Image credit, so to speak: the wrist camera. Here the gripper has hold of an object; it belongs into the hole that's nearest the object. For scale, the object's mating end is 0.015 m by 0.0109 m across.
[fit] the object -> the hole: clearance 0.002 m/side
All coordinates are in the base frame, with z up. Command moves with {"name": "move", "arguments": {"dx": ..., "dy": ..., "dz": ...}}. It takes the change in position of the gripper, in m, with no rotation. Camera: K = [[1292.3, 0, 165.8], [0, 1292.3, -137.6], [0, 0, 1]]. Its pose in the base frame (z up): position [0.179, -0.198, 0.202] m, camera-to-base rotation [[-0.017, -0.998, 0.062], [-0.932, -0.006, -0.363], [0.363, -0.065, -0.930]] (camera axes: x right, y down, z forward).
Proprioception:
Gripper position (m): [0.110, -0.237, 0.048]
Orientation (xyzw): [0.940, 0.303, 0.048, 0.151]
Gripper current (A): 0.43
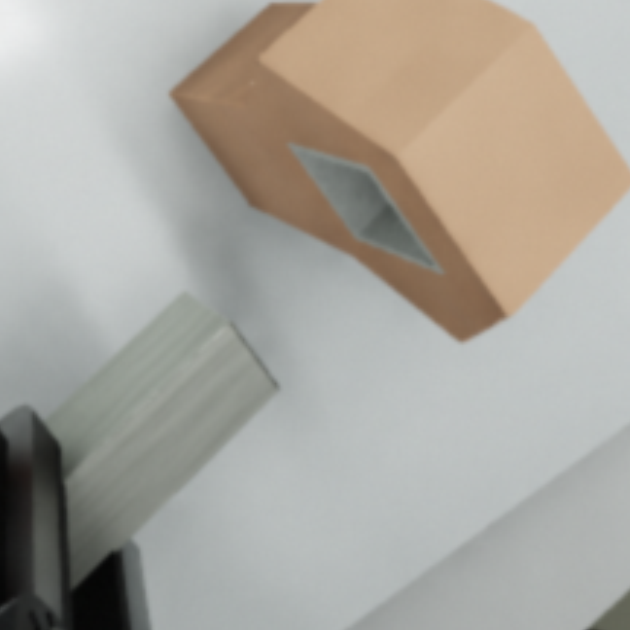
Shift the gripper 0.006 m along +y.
{"name": "move", "arguments": {"dx": 0.000, "dy": 0.006, "dz": 0.000}}
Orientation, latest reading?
[0.940, 0.303, 0.048, 0.151]
